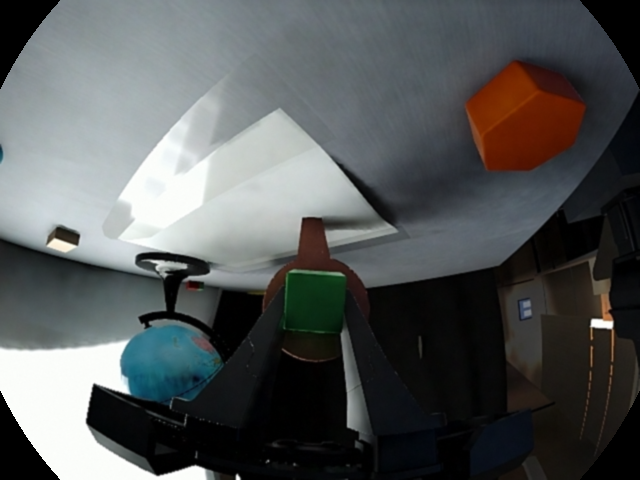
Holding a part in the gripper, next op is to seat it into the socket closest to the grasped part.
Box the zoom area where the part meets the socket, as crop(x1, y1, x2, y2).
crop(230, 240, 360, 370)
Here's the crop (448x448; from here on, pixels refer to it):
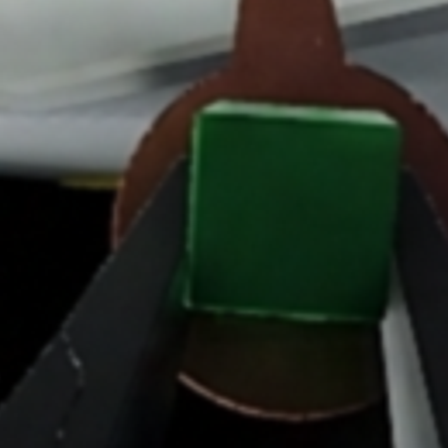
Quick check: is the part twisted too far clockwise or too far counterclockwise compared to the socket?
clockwise
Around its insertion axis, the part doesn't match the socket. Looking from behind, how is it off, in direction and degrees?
Clockwise by 7°
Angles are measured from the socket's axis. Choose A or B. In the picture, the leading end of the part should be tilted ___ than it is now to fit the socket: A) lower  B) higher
A
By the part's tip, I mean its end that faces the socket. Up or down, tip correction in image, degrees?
Down 13°
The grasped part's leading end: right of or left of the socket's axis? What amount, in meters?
0.0003 m left
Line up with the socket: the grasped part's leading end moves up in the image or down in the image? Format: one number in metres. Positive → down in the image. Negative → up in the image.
+0.0073
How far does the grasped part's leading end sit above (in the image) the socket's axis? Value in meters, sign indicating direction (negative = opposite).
+0.0073
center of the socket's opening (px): (296, 235)
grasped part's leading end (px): (295, 189)
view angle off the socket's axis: 2°
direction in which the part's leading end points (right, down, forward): [0.00, 0.07, 1.00]
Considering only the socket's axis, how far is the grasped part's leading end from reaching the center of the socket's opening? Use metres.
Can't tell exactly from nearly end-on: about 0.0040 to 0.0200 m. A look from the side would help.
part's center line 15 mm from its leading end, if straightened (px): (294, 180)
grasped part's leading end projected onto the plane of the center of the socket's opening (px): (295, 192)
